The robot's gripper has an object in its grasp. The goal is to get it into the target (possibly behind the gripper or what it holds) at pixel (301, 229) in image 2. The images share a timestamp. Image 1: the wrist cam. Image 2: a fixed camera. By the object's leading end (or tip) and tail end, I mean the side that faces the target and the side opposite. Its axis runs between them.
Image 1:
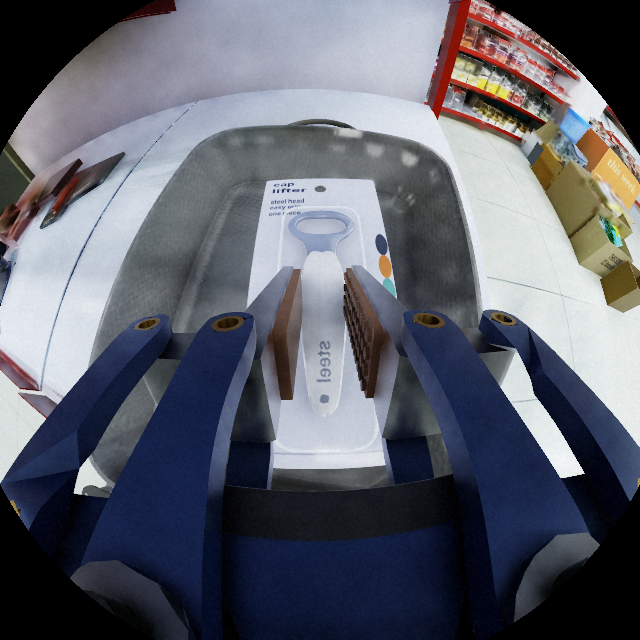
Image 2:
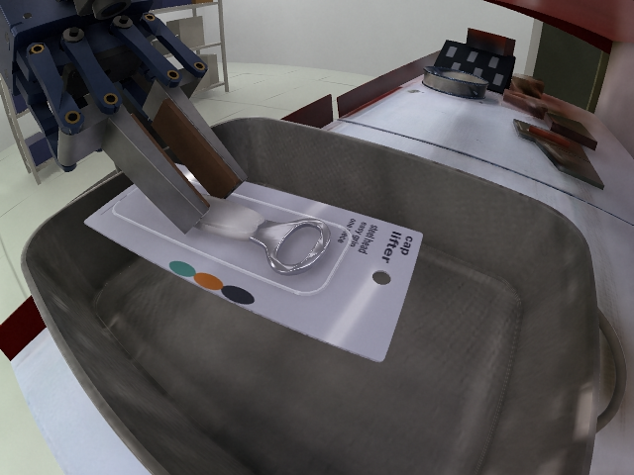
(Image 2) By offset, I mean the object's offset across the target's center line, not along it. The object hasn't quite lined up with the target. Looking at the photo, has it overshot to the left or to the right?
It has overshot to the left.
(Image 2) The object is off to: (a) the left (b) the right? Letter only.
a
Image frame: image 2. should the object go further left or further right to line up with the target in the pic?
further right
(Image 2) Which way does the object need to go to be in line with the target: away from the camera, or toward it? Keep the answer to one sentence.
It needs to go away from the camera.
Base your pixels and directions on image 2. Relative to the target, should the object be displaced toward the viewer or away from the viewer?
Away from the viewer
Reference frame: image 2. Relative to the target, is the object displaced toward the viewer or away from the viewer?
Toward the viewer
